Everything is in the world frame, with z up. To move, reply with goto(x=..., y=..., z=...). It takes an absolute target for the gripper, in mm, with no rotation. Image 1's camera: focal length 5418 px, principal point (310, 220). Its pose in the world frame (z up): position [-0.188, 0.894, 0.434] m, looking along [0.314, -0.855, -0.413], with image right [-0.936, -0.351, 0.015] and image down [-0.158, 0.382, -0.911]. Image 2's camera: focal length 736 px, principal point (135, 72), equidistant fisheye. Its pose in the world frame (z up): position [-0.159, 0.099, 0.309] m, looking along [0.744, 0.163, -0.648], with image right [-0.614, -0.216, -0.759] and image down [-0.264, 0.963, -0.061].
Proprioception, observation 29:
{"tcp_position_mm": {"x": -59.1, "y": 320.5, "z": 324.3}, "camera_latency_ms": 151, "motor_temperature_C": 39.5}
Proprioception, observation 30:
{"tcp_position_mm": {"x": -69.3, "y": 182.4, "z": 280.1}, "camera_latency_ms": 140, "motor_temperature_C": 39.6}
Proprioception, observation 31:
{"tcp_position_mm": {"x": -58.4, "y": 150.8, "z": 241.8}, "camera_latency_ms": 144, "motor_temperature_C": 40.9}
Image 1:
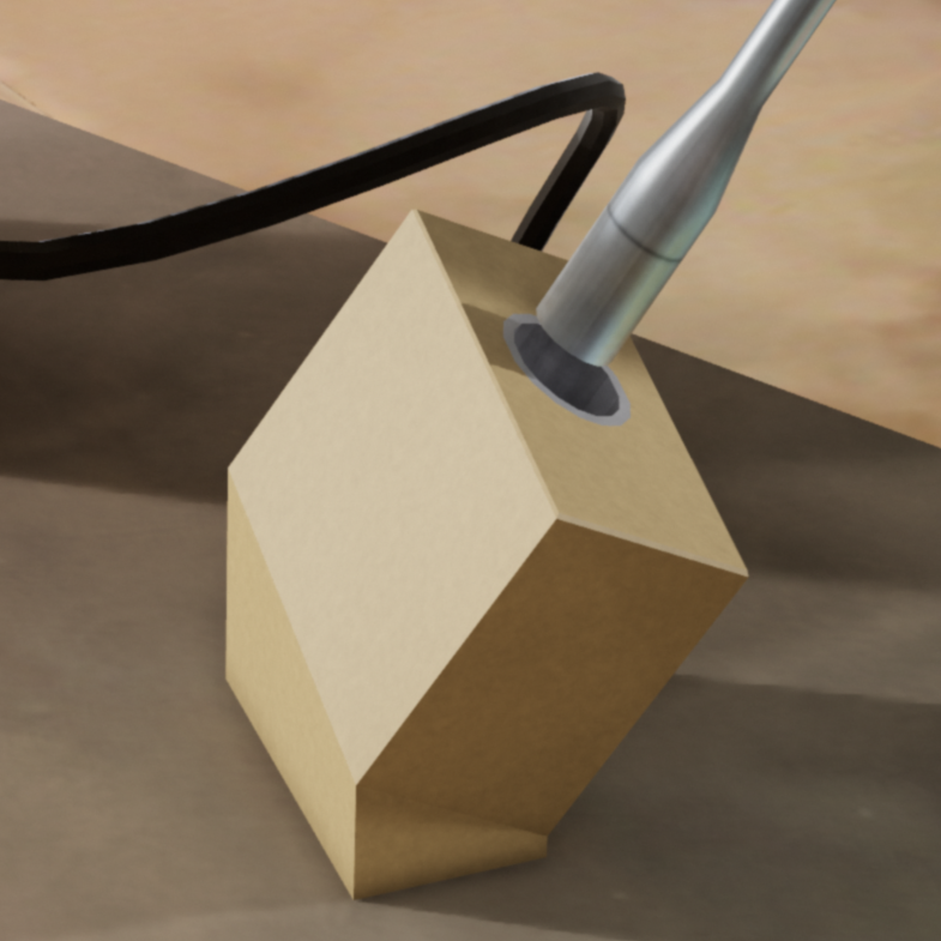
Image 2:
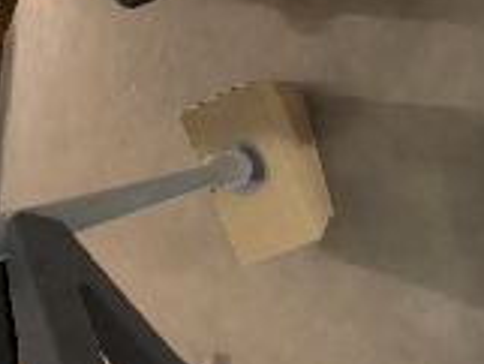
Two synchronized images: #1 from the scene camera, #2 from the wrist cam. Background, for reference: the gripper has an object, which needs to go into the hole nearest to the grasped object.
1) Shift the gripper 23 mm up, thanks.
goto(x=-58.4, y=150.8, z=264.8)
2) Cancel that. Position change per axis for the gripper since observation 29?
{"x": 0.7, "y": -169.7, "z": -82.5}
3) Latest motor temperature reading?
40.9 C
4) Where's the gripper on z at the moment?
241.8
